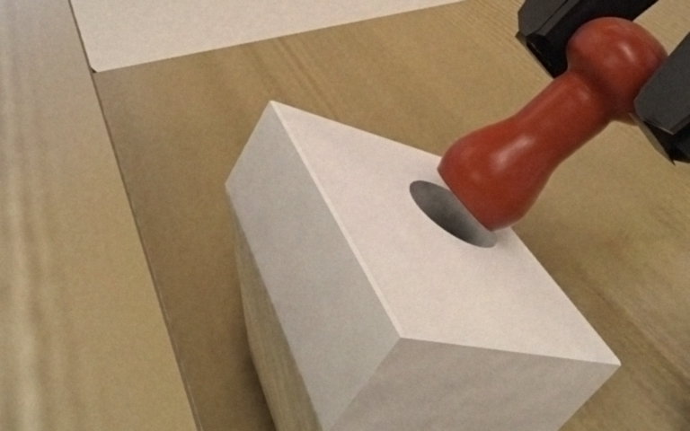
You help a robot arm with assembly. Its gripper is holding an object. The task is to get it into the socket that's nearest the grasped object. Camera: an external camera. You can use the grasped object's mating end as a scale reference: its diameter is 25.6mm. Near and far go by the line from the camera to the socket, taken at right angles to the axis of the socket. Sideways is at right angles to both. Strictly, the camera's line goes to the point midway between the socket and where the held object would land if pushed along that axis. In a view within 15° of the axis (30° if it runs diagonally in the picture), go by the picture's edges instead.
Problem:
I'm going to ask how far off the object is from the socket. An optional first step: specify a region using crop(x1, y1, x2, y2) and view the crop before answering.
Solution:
crop(270, 0, 690, 420)
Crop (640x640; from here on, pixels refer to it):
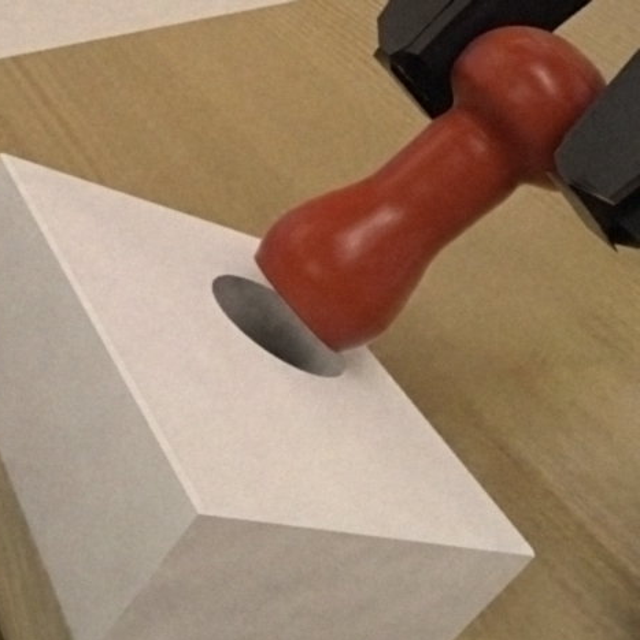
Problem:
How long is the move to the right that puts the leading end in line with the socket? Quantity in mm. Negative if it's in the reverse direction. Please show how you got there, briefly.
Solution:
Leading end at (294, 305), socket at (279, 324)
Gap along the axis ≈ 4.3 mm
Pushed straight in, it lands at (280, 325)
Its miss has a component of 1.0 px to the right
Scale that way ≈ 5.99 px/mm
Offset = 1.0 / 5.99 = 0.2 mm
Final answer: -0.2
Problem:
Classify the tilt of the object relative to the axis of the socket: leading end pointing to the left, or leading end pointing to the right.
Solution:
left
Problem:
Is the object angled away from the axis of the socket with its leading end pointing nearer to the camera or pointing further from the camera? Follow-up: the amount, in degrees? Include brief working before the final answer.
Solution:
If it were straight, the object would be seen about 71° from end-on
It's seen about 85° from end-on
Its tail end leans 85 - 71 = 14° further from the camera, so its leading end points nearer to the camera
Final answer: nearer, 14°
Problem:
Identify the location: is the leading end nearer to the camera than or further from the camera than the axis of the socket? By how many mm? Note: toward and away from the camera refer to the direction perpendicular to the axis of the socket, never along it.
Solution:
nearer, 0.1 mm
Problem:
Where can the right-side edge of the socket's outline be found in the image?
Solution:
(345, 371)
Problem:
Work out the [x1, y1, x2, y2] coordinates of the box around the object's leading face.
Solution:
[250, 254, 338, 357]
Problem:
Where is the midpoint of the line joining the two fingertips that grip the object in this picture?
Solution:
(490, 156)
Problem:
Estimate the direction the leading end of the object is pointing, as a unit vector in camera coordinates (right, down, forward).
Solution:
[-0.74, 0.64, 0.22]
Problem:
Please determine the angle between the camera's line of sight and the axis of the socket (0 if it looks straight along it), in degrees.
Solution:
70°
